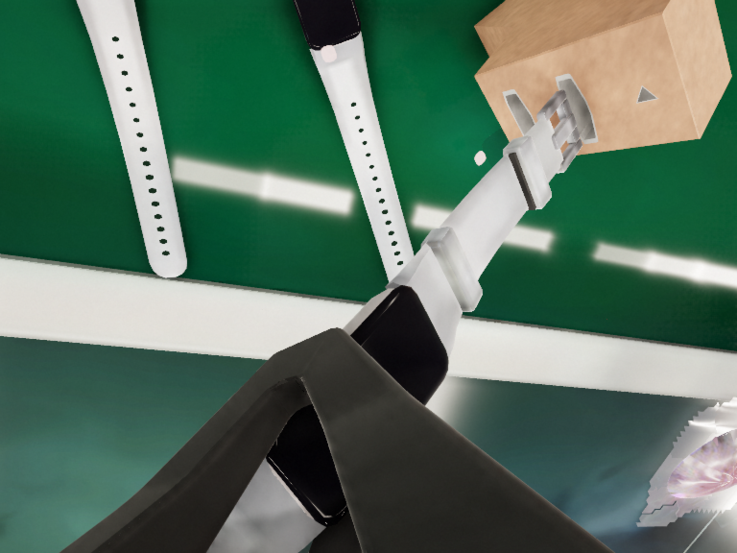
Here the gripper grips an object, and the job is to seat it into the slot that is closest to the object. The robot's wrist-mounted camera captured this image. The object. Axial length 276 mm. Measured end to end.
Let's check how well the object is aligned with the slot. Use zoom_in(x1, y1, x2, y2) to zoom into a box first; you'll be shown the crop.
zoom_in(380, 20, 680, 320)
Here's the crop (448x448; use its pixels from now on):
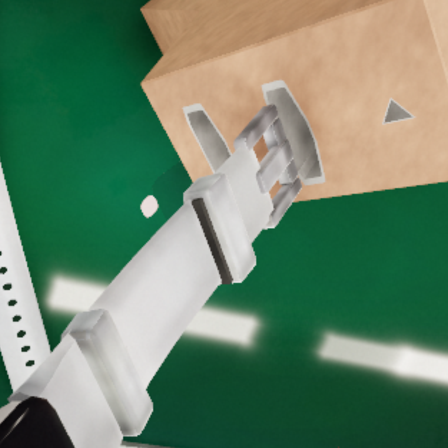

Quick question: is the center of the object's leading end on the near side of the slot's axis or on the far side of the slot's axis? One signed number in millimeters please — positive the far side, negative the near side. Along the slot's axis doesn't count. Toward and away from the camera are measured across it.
-0.7

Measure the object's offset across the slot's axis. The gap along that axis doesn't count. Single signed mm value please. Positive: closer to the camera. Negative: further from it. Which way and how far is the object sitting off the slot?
0.7

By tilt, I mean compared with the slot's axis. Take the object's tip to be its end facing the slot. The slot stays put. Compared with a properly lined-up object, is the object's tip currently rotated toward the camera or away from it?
The tip is rotated 13° away from the camera.

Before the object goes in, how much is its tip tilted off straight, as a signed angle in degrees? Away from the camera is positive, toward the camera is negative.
+13°
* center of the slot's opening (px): (296, 134)
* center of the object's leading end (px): (286, 146)
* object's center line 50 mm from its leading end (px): (186, 263)
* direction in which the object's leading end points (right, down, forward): [0.59, -0.60, 0.54]
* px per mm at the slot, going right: 4.6
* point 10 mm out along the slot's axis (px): (277, 163)
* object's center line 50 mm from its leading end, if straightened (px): (178, 309)
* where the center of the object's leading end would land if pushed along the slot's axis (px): (296, 131)
